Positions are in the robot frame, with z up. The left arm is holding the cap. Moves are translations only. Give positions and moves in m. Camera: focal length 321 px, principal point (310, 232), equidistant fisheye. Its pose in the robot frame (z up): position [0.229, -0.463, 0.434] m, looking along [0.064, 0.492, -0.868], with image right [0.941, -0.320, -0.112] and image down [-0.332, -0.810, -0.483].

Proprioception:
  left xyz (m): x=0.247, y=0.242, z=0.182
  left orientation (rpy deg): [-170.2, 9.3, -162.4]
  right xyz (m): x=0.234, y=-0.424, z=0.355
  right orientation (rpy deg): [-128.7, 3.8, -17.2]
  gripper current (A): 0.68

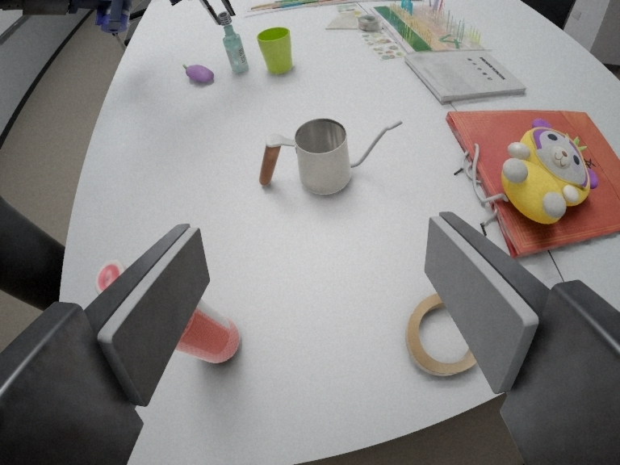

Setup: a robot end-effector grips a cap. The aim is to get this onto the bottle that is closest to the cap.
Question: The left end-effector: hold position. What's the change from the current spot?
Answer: x=0.000, y=0.000, z=0.000
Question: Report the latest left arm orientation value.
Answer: [-170.2, 9.3, -162.4]
